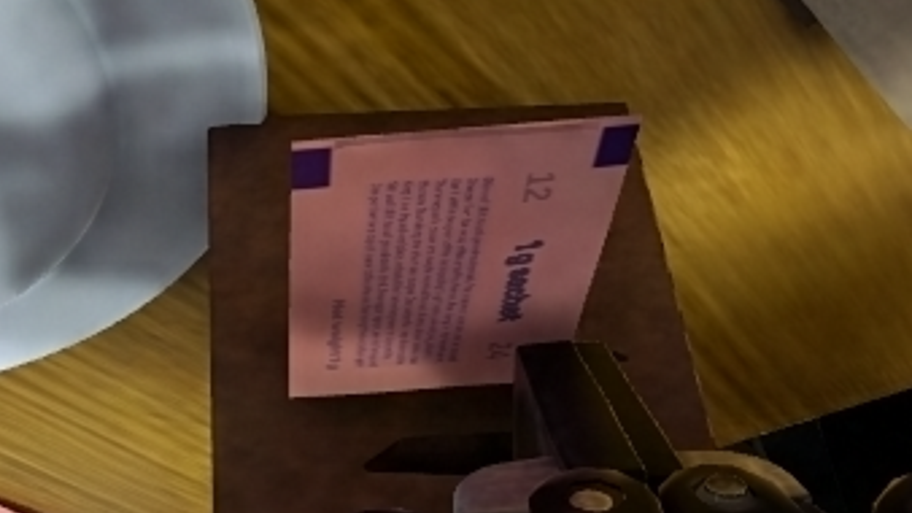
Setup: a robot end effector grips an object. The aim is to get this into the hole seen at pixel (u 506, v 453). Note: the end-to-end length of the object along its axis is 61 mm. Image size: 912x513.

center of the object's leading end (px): x=425, y=388
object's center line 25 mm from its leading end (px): x=441, y=303
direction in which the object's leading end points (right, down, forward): [-0.03, 0.53, 0.85]
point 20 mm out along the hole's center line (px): x=527, y=382
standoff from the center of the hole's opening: 10.2 mm
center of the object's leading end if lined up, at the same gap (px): x=516, y=418
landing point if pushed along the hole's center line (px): x=419, y=424
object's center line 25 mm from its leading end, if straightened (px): x=442, y=285

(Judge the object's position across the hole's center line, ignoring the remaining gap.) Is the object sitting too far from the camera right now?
Yes

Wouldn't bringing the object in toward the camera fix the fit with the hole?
Yes

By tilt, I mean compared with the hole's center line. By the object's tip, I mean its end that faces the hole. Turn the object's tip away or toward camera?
toward

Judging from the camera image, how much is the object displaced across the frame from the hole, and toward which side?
12.1 mm toward the left
